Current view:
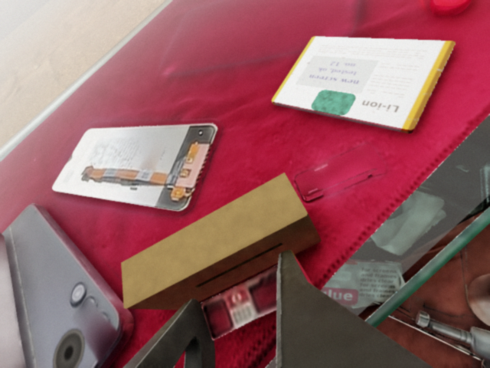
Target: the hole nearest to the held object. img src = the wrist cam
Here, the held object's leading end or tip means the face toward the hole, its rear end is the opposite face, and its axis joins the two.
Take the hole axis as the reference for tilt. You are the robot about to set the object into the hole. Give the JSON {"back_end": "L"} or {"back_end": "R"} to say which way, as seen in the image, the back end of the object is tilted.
{"back_end": "R"}
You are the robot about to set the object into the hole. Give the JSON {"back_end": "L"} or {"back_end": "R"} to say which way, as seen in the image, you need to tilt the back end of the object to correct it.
{"back_end": "L"}
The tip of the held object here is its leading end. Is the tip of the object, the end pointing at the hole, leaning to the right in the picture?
No
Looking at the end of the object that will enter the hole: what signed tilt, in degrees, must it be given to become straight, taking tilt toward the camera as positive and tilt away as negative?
-10°
